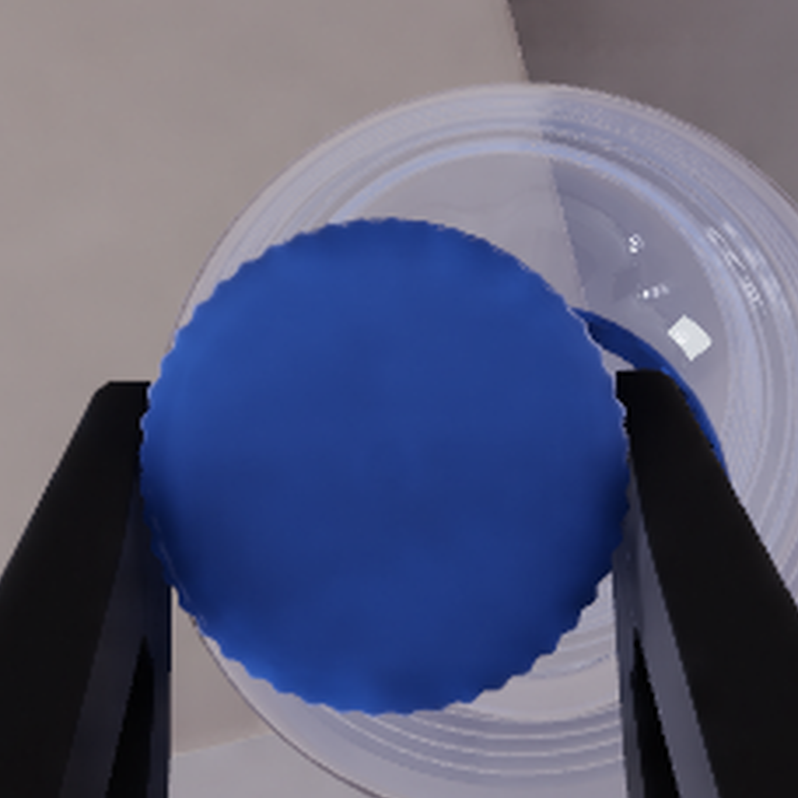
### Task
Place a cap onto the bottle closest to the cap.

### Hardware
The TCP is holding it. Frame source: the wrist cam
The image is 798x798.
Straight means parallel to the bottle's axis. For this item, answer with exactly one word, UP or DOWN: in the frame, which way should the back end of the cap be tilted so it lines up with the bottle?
DOWN
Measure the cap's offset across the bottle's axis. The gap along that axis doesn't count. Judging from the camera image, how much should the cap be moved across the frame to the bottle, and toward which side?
9.0 mm toward the right
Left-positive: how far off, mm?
9.0 mm
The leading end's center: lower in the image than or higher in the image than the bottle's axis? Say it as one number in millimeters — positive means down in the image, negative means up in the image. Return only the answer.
-6.0
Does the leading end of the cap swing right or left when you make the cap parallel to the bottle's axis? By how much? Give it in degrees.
2 deg right
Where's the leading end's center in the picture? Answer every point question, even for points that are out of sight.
[386, 454]
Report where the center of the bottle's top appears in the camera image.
[528, 527]
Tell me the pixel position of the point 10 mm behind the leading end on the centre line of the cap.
[383, 463]
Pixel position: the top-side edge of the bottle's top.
[526, 336]
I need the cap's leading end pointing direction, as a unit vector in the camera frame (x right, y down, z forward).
[0.06, 0.12, 0.99]
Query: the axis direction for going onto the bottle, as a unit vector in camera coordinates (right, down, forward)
[0.09, 0.07, 0.99]
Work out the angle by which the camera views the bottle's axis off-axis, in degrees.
7
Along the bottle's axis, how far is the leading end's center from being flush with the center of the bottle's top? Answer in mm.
Unclear from nearly end-on: roughly 0 to 15 mm. A look from the side would settle it.
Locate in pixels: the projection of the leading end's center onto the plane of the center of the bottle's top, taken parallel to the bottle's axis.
[394, 437]
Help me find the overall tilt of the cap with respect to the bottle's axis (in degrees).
3
